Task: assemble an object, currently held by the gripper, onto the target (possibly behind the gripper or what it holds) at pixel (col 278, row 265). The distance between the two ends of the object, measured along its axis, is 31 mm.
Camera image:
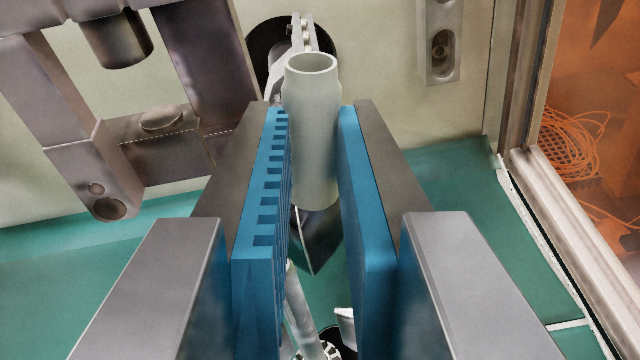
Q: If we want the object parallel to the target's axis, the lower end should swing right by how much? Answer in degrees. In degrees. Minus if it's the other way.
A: 10
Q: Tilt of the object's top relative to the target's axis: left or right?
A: Right
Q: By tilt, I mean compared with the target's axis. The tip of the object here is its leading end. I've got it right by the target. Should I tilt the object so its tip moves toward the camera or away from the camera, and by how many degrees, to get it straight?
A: Tip away from the camera, 2°
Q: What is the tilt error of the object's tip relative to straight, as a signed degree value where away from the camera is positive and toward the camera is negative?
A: -2°
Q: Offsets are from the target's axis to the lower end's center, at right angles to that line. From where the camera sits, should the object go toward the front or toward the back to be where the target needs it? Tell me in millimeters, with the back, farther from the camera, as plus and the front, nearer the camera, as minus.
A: +6.3 mm
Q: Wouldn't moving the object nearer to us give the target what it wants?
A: No
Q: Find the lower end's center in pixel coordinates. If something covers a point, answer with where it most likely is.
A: (313, 194)
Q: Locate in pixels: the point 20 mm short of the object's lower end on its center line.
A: (311, 114)
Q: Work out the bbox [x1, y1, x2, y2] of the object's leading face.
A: [287, 178, 338, 212]
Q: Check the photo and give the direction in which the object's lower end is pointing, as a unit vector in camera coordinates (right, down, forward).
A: [0.01, 0.78, 0.63]
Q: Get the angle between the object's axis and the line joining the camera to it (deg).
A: 49
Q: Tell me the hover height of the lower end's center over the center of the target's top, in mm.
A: 27.3
